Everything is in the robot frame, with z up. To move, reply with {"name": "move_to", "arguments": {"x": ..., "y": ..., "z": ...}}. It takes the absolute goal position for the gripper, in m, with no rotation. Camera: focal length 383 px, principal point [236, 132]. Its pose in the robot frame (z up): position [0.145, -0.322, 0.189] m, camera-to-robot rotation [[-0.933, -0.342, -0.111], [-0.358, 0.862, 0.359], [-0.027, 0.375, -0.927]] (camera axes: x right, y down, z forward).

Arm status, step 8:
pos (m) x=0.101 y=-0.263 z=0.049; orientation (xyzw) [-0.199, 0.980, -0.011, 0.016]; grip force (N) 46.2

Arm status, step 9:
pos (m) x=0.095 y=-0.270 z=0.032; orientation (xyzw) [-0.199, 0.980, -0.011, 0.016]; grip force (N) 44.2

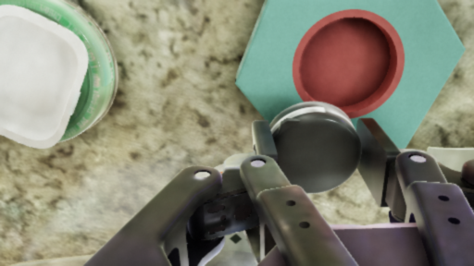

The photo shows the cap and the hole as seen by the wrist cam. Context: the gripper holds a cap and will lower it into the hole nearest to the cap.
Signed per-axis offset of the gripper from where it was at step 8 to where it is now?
x=-0.006 y=-0.007 z=-0.017

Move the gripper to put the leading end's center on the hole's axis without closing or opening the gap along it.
{"name": "move_to", "arguments": {"x": 0.091, "y": -0.305, "z": 0.032}}
